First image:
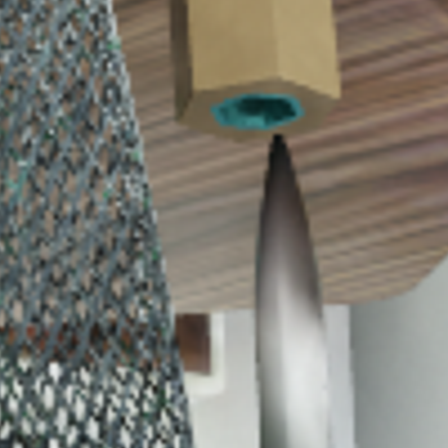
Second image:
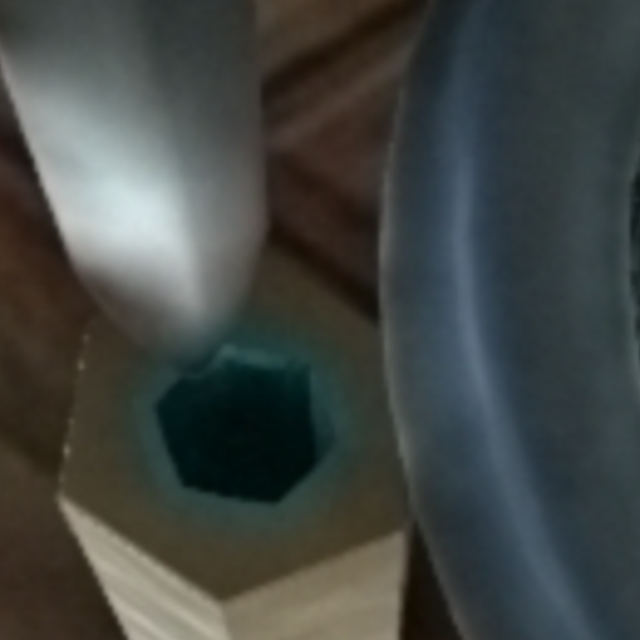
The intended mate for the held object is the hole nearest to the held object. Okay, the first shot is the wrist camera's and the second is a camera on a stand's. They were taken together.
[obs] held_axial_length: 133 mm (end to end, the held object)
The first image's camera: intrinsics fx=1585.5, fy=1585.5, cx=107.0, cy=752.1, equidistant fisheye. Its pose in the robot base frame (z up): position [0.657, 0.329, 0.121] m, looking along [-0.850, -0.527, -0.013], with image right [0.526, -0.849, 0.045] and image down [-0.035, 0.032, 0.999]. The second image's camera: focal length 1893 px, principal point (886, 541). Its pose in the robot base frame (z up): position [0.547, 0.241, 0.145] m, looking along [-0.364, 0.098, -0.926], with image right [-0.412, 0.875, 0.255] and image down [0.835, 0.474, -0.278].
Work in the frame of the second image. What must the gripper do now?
Swing the held object's back end 6 degrees farther from the camera, pivoting on its leading end. Shift the held object 2.1 mm right and 3.1 mm closer to the camera. Then slide it straight in.
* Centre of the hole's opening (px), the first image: (257, 111)
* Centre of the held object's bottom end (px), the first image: (278, 136)
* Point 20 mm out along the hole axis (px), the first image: (269, 267)
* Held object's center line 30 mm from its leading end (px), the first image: (292, 366)
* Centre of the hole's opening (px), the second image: (246, 424)
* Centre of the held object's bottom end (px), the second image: (191, 362)
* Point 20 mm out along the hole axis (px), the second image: (220, 272)
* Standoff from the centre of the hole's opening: 2.2 mm
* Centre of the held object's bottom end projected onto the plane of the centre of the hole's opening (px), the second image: (195, 377)
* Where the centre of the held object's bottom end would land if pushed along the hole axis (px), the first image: (276, 120)
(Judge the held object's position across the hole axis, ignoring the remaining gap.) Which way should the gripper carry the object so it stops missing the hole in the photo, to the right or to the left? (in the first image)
It should carry it to the left.
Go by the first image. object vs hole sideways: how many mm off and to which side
2.2 mm, right
